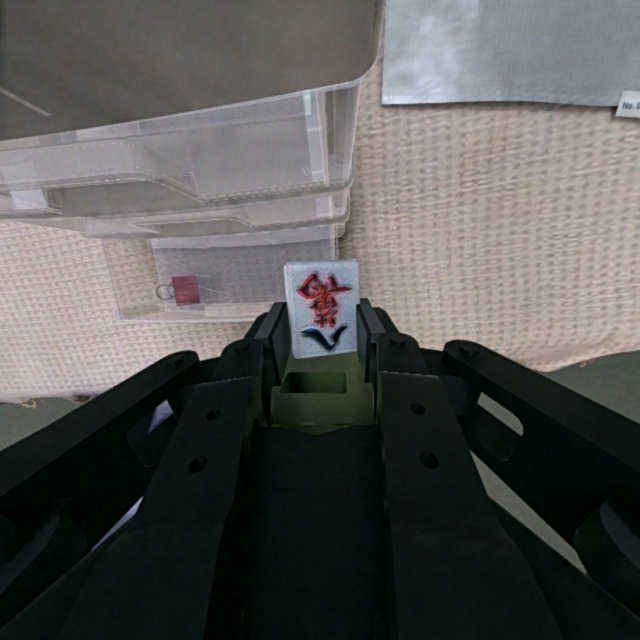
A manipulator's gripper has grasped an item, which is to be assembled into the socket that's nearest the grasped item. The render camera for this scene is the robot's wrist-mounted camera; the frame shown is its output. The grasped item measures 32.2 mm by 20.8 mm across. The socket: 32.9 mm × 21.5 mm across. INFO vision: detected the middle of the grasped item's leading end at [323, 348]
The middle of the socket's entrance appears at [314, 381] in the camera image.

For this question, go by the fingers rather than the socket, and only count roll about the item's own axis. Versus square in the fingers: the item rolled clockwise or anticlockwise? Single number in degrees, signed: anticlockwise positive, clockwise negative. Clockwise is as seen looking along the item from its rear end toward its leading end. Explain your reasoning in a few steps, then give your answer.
Across its leading end, its midline runs from [291, 352] to [353, 345]
Square in the fingers, that would run from [292, 350] to [355, 347]
So it's rolled about 14° anticlockwise
Final answer: 14
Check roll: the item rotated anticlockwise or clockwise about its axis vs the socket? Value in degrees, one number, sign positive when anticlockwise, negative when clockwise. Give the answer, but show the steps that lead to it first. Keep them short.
Across its leading end, its midline runs from [291, 352] to [353, 345]
Matched to the socket, that would run from [292, 349] to [355, 348]
So it's rolled about 17° anticlockwise
Final answer: 17
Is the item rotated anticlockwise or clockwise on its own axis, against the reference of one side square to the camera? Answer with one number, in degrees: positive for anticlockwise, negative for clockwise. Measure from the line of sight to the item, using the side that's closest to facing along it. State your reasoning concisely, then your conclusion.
Across its leading end, its midline runs from [291, 352] to [353, 345]
Square to the camera, that would run from [292, 350] to [355, 347]
So it's rolled about 12° anticlockwise
Final answer: 12
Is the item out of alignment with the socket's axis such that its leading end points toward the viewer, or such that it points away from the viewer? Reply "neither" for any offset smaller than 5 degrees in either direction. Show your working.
If it were straight, the item would be seen about 70° from end-on
It's seen about 71° from end-on
Its rear end leans 71 - 70 = 1° away from the viewer, so its leading end points toward the viewer
Final answer: neither
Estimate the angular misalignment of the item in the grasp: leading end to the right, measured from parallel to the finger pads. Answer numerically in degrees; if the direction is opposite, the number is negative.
0
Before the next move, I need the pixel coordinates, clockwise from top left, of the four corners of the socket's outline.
[288, 372], [345, 372], [347, 393], [278, 392]
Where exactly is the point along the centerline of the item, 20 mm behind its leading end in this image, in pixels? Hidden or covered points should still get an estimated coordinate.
[321, 309]
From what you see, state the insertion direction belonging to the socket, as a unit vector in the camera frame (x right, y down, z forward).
[0.04, 0.97, 0.22]
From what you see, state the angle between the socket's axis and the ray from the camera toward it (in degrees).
61
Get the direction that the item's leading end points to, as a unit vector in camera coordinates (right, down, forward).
[0.05, 0.98, 0.20]
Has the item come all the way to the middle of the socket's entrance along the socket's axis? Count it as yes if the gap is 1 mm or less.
No
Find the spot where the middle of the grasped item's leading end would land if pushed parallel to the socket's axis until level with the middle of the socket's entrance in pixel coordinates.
[325, 381]
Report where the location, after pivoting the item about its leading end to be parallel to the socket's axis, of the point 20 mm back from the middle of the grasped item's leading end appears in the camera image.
[322, 309]
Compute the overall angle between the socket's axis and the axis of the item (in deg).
1
